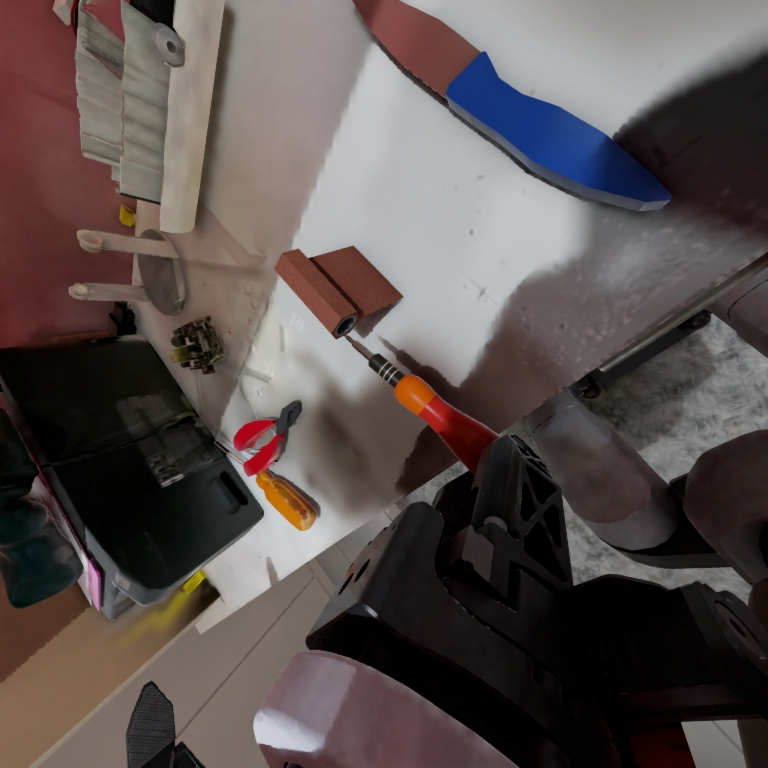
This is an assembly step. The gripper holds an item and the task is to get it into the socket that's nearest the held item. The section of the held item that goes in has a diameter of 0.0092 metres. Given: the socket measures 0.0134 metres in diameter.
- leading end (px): (343, 334)
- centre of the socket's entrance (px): (346, 325)
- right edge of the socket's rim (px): (354, 318)
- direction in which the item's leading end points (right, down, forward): [-0.74, -0.64, 0.21]
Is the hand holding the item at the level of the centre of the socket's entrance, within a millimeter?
no
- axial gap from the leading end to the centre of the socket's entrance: 7.2 mm
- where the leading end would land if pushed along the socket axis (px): (335, 325)
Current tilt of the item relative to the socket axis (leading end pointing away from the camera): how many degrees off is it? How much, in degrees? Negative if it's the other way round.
2
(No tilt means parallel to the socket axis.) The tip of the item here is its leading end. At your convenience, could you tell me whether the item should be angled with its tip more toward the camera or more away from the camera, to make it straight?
Toward
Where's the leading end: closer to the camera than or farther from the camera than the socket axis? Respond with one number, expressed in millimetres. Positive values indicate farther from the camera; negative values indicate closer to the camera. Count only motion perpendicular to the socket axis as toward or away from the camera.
-9.8
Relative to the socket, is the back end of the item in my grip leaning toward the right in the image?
Yes
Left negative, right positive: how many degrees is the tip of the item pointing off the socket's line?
-8°
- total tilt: 8°
